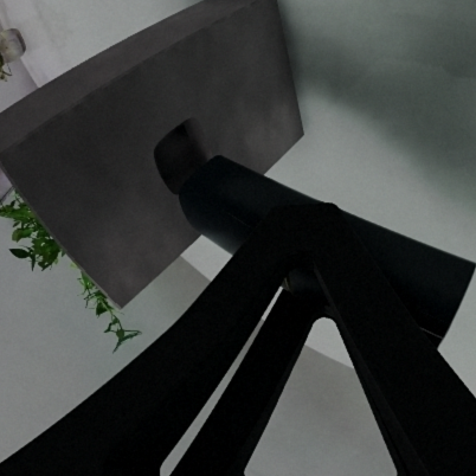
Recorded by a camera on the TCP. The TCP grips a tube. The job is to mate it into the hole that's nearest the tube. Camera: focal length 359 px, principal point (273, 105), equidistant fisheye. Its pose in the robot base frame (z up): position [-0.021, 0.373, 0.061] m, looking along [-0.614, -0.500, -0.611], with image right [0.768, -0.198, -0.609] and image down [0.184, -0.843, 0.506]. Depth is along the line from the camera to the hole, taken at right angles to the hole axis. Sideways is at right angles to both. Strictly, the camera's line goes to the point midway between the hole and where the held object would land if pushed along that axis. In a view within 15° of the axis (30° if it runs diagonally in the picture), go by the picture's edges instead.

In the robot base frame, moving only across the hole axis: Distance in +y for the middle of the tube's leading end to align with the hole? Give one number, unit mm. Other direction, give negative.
6
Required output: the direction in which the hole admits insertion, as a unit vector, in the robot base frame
[-1.00, 0.00, 0.00]
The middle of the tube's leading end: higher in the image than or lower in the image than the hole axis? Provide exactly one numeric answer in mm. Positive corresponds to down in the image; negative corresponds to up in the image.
7
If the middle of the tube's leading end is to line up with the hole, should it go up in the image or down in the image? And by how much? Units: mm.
up, 7 mm
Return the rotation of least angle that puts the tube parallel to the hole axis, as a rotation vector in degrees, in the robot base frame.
[0, 1, 2]
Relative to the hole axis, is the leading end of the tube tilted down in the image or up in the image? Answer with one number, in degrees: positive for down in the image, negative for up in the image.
-2
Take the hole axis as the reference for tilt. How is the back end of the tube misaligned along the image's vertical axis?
Tilted down
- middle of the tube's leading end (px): (208, 195)
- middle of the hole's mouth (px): (184, 158)
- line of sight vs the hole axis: 41 deg
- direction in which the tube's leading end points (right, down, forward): [-0.76, -0.23, 0.61]
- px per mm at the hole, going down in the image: 3.2
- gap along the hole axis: 13 mm
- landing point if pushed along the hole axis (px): (181, 180)
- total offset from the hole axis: 7 mm
